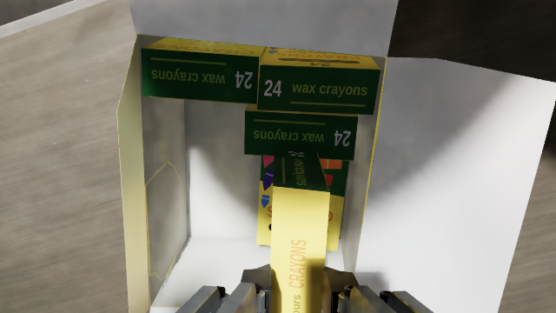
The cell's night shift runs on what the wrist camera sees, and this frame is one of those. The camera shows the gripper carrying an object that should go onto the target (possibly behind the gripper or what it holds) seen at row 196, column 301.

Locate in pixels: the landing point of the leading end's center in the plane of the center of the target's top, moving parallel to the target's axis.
(293, 179)
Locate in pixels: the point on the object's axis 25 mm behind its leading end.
(291, 239)
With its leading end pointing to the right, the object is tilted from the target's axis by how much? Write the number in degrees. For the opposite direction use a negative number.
0.6
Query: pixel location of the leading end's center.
(292, 221)
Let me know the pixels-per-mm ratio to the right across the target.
1.2
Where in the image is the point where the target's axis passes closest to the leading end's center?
(302, 241)
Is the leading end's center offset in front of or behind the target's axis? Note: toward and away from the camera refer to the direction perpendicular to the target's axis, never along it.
In front
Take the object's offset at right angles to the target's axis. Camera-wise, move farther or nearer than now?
Farther
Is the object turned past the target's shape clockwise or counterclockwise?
counterclockwise
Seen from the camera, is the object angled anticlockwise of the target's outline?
Yes
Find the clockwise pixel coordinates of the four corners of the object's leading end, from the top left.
(274, 148), (317, 150), (308, 287), (269, 285)
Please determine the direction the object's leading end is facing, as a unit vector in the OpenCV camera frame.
[0.05, -0.28, 0.96]
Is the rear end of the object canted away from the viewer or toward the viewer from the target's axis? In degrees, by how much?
3.5° toward
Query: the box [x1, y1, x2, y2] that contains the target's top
[255, 136, 352, 251]
